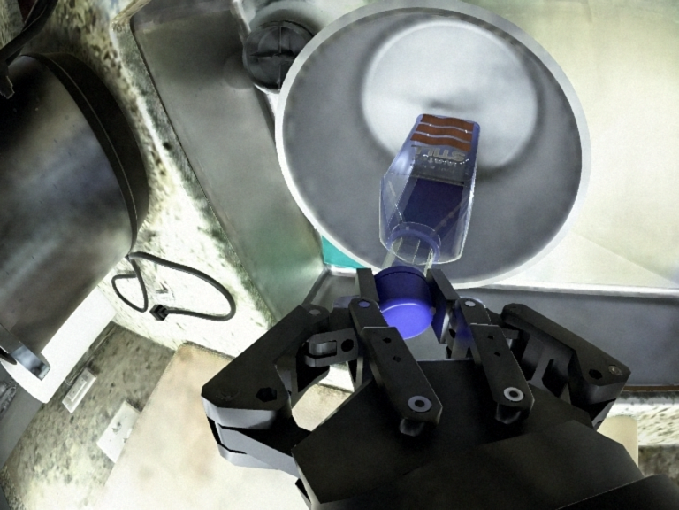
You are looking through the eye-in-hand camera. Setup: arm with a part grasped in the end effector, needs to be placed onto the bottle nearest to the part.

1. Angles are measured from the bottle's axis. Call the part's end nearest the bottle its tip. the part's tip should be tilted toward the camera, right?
yes

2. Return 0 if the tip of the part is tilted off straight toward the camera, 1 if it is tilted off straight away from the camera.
1

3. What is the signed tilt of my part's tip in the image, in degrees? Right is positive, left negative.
-21°

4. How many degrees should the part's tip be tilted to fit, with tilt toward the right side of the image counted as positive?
21°

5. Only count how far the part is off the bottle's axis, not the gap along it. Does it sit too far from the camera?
No.

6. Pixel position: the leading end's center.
(397, 289)

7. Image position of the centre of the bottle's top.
(403, 277)

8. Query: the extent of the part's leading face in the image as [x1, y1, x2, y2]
[366, 265, 427, 309]

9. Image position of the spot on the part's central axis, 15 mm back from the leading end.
(400, 310)

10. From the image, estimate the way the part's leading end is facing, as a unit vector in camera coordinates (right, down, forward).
[0.01, -0.63, 0.78]

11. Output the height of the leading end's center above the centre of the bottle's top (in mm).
10.8

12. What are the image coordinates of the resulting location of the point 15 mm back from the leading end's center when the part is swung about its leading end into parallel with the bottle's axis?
(389, 311)

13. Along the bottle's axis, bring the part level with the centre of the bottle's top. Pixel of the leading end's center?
(402, 274)
